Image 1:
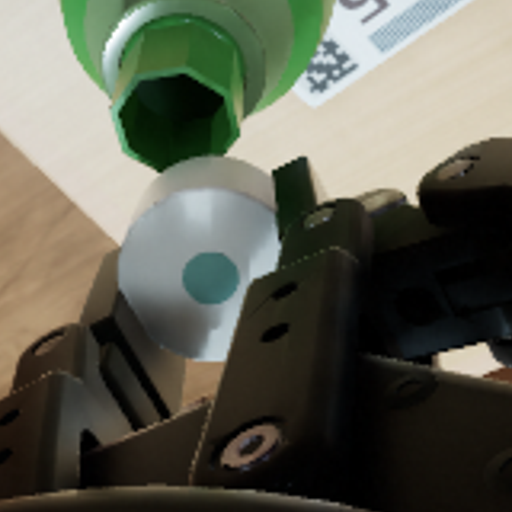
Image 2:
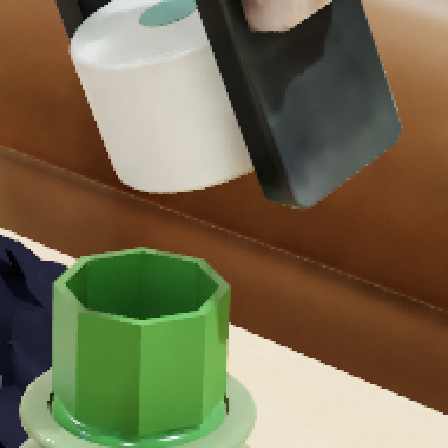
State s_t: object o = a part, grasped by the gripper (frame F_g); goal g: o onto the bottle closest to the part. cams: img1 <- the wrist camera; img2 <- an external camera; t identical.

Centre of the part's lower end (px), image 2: (216, 139)
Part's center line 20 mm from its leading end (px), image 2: (171, 14)
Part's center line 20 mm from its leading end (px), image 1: (210, 276)
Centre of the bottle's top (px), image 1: (175, 123)
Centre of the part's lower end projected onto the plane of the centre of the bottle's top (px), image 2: (211, 254)
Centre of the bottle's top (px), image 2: (142, 285)
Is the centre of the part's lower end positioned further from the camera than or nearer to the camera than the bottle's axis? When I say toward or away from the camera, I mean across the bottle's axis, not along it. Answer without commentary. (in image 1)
Further
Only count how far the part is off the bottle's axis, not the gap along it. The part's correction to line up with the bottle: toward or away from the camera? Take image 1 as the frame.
Toward
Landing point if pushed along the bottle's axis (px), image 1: (219, 176)
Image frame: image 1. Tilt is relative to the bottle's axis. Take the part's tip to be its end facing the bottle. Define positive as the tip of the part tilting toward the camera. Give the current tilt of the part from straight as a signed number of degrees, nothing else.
-20
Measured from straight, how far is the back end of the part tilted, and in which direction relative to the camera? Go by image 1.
20°, toward the camera
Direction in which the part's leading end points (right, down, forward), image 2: [0.31, 0.87, 0.38]
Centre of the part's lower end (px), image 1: (214, 235)
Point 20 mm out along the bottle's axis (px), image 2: (145, 152)
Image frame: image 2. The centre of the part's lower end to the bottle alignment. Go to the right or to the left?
Left
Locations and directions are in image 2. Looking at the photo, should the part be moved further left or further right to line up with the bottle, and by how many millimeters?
Further left, 9.8 mm
